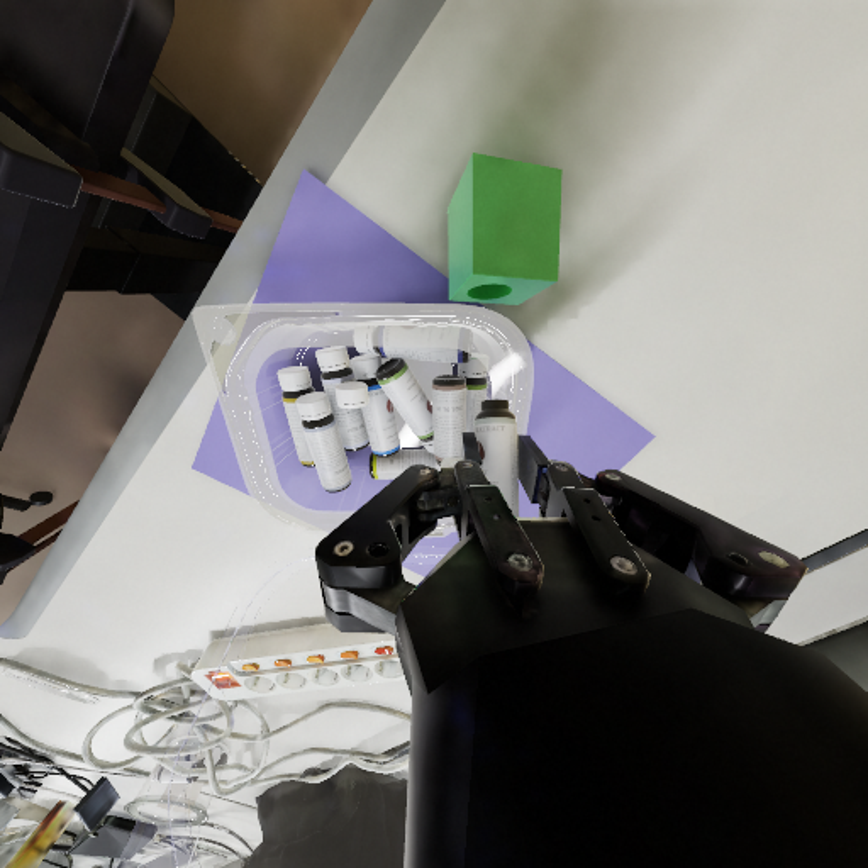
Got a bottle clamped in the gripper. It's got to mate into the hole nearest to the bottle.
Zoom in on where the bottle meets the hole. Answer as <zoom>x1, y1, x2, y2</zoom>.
<zoom>380, 220, 670, 510</zoom>
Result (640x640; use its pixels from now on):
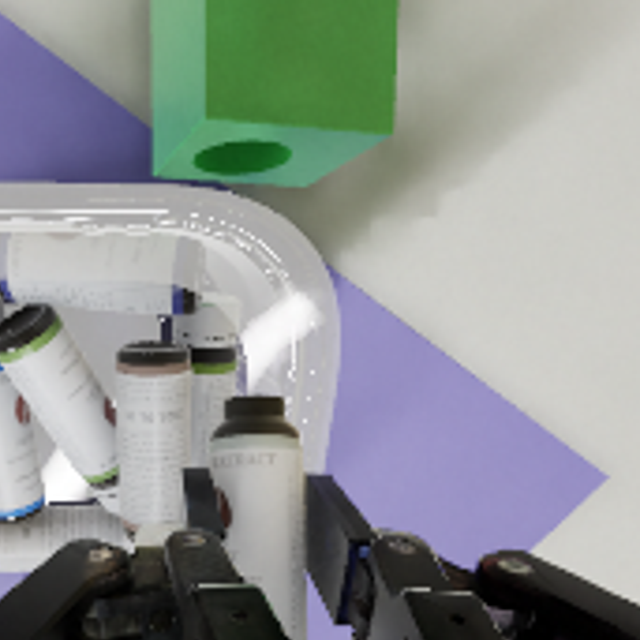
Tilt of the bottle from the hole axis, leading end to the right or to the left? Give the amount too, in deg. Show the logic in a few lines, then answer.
Leading end at (253, 402)
30 mm back along its center line: (255, 517)
If it were straight, that would be at (252, 516)
The difference has a component of 2.6 px to the right
At about 3.93 px/mm, that's 2.6 / 3.93 = 0.7 mm
Its back end leans asin(0.7 / 30) = 1° that way, so its leading end points to the left
Final answer: 1° left
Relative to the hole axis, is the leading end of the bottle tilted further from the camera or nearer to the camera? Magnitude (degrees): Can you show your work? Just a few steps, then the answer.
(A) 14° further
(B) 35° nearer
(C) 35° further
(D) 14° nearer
If it were straight, the bottle would be seen about 91° from end-on
It's seen about 77° from end-on
Its back end leans 91 - 77 = 14° nearer to the camera, so its leading end points further from the camera
Final answer: A
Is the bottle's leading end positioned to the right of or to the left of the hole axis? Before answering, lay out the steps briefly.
Leading end at (253, 402), hole at (241, 158)
Gap along the axis ≈ 61.7 mm
Pushed straight in, it lands at (256, 152)
Its miss has a component of 15.2 px to the right
Scale that way ≈ 4.06 px/mm
Offset = 15.2 / 4.06 = 3.7 mm
Final answer: right
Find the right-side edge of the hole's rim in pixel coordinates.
(291, 154)
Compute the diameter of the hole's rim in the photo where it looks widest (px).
100
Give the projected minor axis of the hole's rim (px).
33
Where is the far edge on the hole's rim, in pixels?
(241, 174)
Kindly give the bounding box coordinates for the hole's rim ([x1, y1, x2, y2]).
[192, 140, 291, 174]
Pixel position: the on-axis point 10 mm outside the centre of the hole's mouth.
(241, 199)
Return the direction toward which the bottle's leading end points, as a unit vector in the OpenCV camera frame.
[0.01, -0.99, 0.13]
